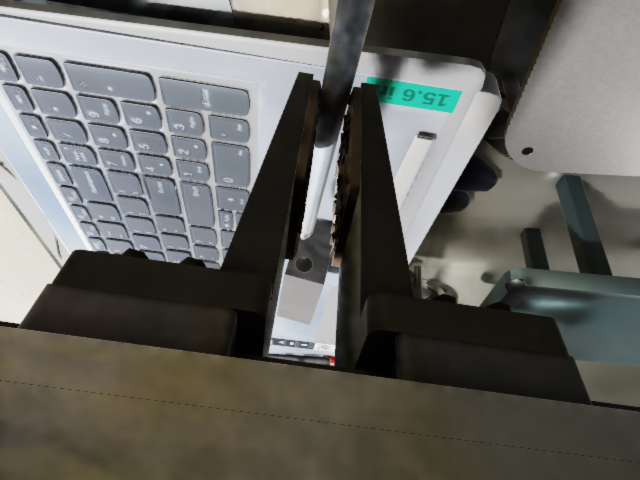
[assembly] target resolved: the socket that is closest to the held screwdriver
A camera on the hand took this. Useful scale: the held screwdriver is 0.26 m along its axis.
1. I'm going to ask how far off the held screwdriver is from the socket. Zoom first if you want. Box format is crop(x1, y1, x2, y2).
crop(250, 190, 360, 300)
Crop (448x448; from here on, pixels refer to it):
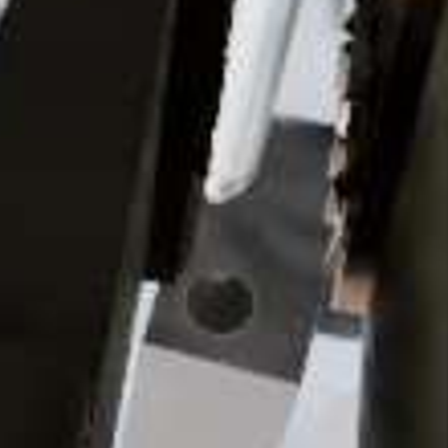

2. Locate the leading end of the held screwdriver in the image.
(216, 194)

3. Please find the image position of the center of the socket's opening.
(219, 302)

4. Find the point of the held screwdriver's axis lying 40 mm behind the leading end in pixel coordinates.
(253, 33)

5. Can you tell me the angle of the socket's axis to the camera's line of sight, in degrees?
31°

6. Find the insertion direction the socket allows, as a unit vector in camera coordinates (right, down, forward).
[-0.16, 0.54, 0.82]

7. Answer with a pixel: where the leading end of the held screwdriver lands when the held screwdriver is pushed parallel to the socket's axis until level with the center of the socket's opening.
(197, 276)

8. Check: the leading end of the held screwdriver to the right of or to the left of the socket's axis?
left

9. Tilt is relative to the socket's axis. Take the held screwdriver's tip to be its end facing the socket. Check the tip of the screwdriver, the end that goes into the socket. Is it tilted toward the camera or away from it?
Away from it

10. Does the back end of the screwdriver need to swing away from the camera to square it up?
Yes

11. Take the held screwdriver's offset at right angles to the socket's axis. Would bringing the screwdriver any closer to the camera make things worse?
No
